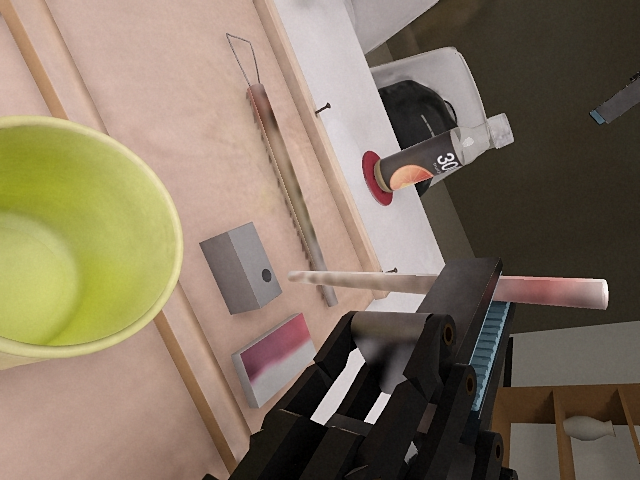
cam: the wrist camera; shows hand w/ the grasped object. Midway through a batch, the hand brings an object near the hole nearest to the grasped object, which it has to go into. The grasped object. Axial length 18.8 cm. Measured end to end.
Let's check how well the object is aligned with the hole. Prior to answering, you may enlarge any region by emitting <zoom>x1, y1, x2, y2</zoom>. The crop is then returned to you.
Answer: <zoom>250, 230, 350, 330</zoom>
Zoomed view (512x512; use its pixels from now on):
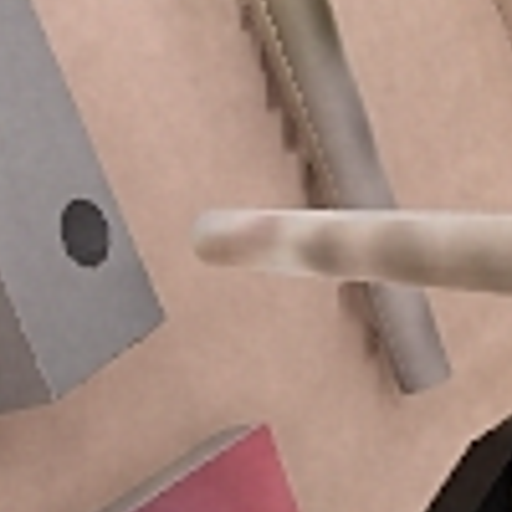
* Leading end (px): (214, 237)
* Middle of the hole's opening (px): (85, 233)
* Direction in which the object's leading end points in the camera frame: [-0.66, 0.04, 0.75]
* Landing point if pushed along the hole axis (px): (145, 256)
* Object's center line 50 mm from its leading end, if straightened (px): (501, 161)
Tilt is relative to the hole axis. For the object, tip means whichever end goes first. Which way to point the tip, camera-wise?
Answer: Toward the camera.
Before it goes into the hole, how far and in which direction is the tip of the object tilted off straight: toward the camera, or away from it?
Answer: 15° away from the camera
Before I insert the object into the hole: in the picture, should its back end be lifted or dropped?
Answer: Lifted
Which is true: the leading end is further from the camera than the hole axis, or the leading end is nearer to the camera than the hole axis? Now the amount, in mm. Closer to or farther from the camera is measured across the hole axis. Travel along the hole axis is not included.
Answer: Further, 11.2 mm
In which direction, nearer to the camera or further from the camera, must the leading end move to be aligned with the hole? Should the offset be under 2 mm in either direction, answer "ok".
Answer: Nearer
